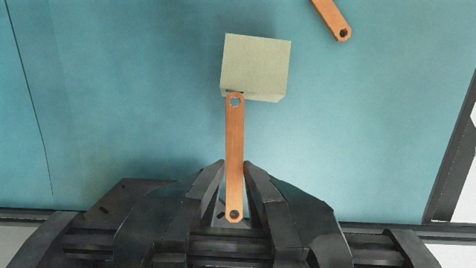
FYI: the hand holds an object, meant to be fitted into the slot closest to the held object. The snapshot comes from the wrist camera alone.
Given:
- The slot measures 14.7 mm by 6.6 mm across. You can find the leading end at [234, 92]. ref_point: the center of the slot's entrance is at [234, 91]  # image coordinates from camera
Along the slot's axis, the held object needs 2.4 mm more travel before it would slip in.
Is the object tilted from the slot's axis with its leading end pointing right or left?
left
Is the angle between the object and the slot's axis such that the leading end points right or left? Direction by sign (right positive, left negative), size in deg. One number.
-6
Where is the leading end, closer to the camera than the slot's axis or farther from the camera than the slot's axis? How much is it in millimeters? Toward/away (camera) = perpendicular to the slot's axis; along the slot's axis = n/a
Can't tell exactly from this view: somewhere between 21.0 mm closer and 6.0 mm closer. A closer look or another angle would help.
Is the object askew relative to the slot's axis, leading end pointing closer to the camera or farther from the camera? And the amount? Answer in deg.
8° closer
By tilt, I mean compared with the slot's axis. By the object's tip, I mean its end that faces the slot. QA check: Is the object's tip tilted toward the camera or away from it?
The tip is tilted 8° toward the camera.
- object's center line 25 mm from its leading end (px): [234, 125]
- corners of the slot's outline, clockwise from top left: [225, 89], [243, 91], [243, 93], [225, 91]
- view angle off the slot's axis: 76°
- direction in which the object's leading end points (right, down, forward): [0.01, -0.99, -0.12]
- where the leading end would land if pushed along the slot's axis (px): [235, 89]
